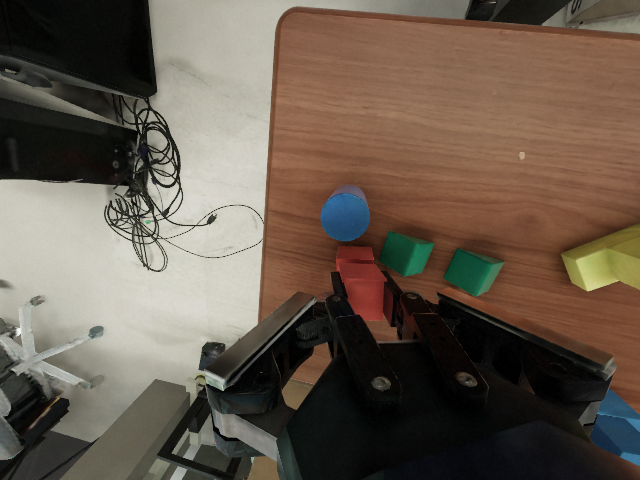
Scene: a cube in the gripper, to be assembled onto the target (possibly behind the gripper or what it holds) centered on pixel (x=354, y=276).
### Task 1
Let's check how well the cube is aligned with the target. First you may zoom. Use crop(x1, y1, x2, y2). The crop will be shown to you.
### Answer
crop(310, 220, 410, 320)
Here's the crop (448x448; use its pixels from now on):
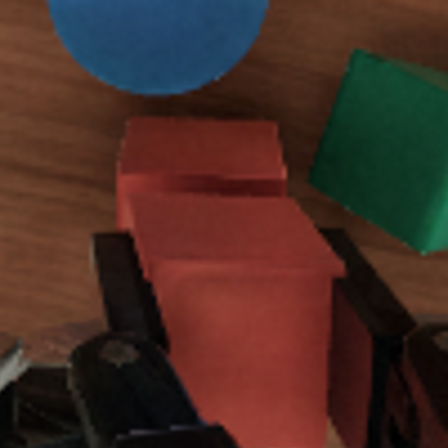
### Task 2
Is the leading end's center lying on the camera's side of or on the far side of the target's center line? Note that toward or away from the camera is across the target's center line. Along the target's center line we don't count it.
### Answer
Far side
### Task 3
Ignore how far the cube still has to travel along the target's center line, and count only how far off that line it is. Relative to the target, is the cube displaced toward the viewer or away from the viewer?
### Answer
Away from the viewer
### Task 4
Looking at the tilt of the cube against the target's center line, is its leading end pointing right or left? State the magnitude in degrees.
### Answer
Left, 10°
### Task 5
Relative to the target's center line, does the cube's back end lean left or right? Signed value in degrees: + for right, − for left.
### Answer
10
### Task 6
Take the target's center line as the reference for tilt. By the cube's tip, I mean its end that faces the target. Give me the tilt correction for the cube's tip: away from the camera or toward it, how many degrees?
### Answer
Toward the camera, 5°
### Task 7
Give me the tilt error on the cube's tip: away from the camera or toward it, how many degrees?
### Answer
Away from the camera, 5°
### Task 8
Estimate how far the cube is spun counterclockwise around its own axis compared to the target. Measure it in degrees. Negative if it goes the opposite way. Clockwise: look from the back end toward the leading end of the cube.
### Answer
-4
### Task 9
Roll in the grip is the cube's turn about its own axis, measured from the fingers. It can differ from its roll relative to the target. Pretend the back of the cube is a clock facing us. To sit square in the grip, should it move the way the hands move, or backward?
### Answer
It should move backward, 4°.
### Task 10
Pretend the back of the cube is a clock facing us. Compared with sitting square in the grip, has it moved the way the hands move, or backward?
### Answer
It has moved the way the hands move, 4°.
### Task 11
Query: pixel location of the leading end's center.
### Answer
[202, 276]
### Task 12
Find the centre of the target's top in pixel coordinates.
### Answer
[198, 252]
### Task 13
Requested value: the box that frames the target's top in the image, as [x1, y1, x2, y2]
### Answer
[114, 171, 287, 332]
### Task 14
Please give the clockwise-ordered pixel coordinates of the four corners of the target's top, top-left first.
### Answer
[114, 171], [287, 177], [280, 332], [115, 323]
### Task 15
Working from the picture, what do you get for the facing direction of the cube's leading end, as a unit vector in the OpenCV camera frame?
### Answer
[-0.03, -0.23, 0.97]
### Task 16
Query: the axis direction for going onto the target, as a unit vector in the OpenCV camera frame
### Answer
[0.15, -0.30, 0.94]
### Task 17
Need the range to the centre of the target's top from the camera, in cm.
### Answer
18.9 cm
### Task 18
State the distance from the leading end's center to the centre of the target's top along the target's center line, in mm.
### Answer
5.9 mm
